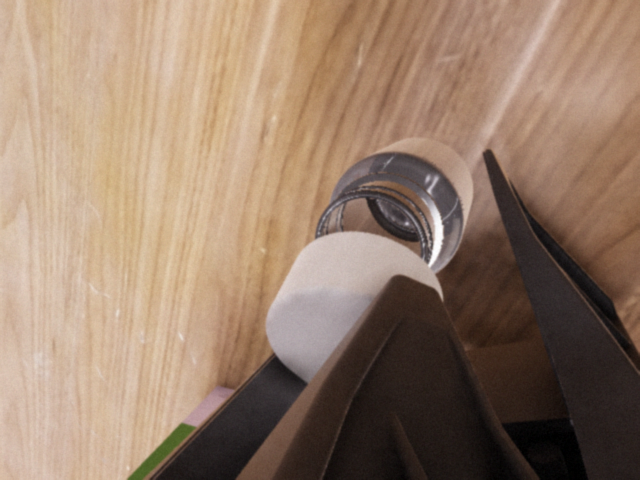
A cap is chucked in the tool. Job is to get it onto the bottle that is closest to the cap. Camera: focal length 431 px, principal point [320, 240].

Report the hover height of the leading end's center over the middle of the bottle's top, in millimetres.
17.8 mm
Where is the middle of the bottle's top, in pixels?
[367, 249]
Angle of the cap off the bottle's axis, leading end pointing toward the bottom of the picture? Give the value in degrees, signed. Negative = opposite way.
-18
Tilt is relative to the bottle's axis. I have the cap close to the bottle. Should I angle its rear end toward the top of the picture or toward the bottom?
Top
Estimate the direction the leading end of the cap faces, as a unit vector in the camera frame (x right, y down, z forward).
[0.30, -0.60, 0.74]
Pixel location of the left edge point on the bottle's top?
[313, 241]
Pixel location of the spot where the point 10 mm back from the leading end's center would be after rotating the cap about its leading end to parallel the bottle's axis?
[351, 311]
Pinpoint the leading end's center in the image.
[364, 292]
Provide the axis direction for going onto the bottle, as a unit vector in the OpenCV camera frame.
[0.38, -0.31, 0.87]
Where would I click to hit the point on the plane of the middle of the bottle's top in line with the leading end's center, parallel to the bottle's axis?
[382, 266]
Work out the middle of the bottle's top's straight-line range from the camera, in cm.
12.2 cm
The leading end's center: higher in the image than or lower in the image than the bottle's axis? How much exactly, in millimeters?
Lower, 4.5 mm
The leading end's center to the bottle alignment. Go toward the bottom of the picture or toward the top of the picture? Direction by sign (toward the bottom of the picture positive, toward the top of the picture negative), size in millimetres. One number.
-4.5
